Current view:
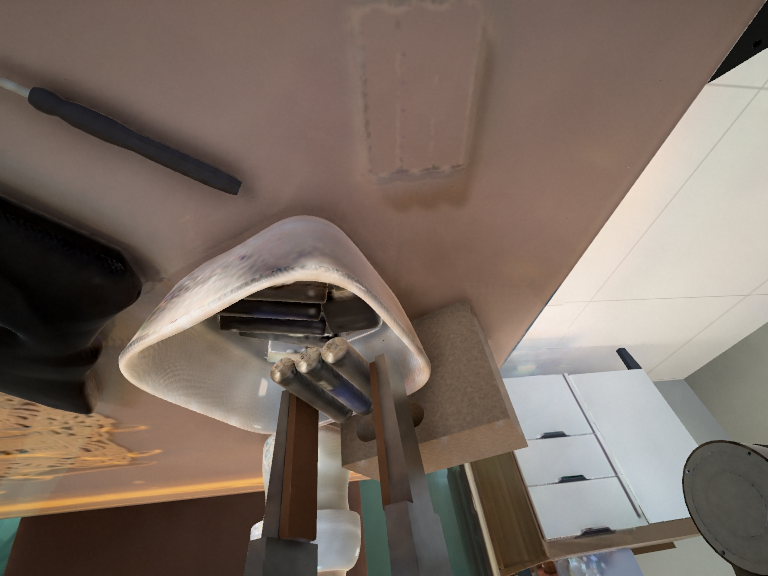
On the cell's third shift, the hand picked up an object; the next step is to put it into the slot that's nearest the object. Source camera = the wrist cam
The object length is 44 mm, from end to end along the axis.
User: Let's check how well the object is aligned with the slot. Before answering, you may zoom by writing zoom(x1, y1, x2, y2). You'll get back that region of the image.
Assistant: zoom(300, 300, 480, 480)
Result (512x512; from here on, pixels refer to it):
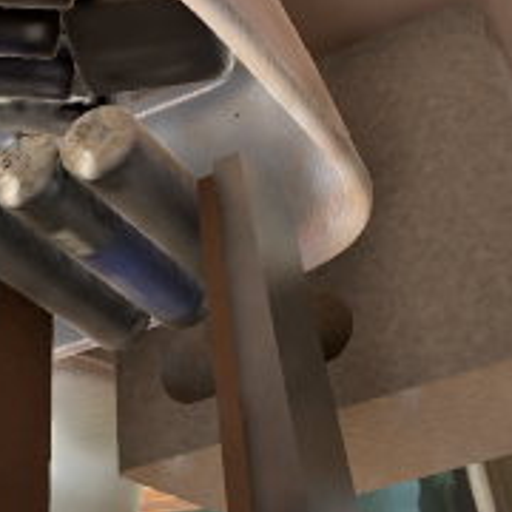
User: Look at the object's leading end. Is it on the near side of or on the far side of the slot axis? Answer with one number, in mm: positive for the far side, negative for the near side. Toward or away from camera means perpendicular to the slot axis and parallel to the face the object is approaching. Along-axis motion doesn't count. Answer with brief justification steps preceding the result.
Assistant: Leading end at (187, 300), slot at (253, 347)
Gap along the axis ≈ 12.9 mm
Pushed straight in, it lands at (227, 327)
Its miss has a component of 33.3 px to the far side
Scale that way ≈ 5.57 px/mm
Offset = 33.3 / 5.57 = 6.0 mm
Answer: +6.0
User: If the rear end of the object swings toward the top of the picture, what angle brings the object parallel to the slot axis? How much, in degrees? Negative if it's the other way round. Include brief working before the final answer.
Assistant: Leading end at (187, 300)
30 mm back along its center line: (78, 214)
If it were straight, that would be at (73, 223)
The difference has a component of 10.6 px toward the top of the picture
At about 8.21 px/mm, that's 10.6 / 8.21 = 1.3 mm
Its rear end leans asin(1.3 / 30) = 2° that way, so its leading end points toward the bottom of the picture
Answer: -2
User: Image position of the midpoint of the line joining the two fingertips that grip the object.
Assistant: (119, 239)
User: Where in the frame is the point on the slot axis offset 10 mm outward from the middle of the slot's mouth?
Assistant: (224, 327)
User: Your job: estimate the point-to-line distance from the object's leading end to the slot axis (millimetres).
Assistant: 6.0 mm
